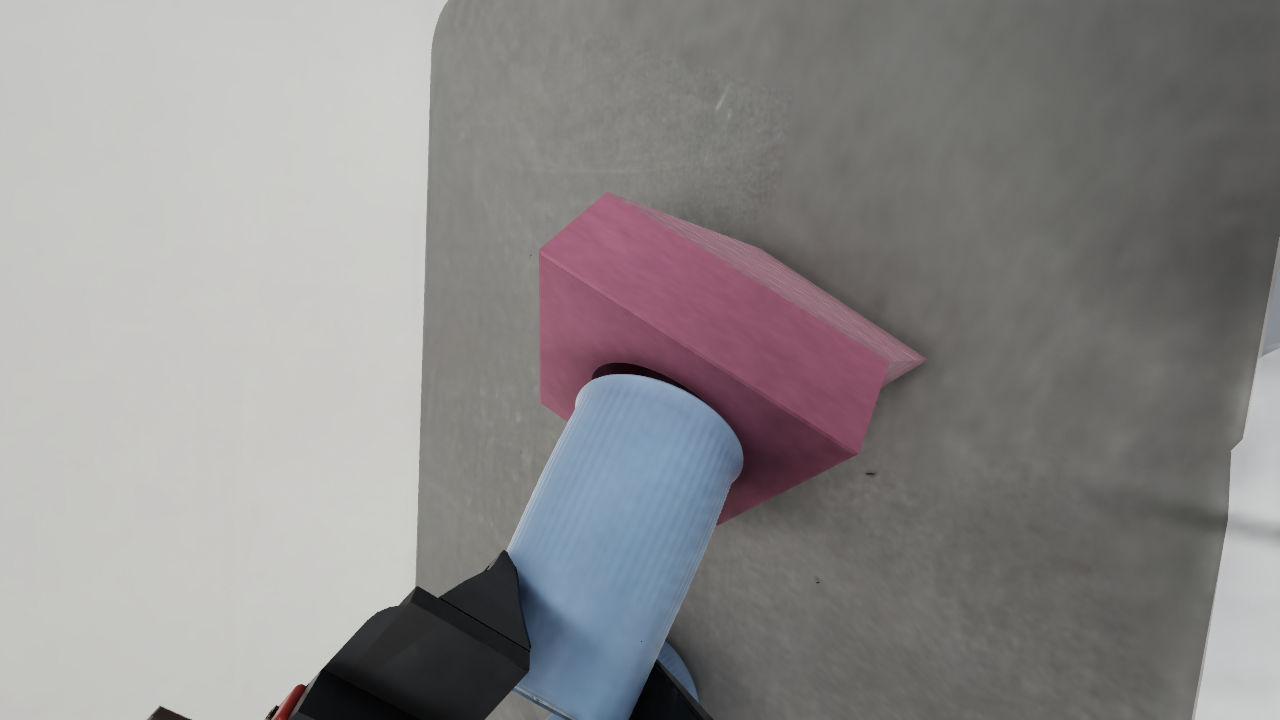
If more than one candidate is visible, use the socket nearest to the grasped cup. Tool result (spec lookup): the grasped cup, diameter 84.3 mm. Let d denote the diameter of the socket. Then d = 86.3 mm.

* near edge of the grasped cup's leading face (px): (684, 388)
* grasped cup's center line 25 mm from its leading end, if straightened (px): (627, 479)
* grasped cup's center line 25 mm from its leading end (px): (635, 481)
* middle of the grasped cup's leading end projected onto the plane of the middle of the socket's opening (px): (665, 422)
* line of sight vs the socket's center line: 64 deg
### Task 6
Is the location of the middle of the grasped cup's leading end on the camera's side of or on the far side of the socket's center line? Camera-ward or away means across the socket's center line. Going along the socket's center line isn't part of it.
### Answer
camera's side
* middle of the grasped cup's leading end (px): (655, 436)
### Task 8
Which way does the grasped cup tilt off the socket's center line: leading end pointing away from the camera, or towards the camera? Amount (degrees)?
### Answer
8 deg away
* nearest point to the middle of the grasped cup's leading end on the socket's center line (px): (652, 440)
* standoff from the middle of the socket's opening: 9.3 mm
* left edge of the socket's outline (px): (591, 378)
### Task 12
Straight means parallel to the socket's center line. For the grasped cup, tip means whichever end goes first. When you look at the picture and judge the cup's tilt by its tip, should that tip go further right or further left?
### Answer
The tip should go further right.
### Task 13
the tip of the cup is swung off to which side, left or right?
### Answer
left
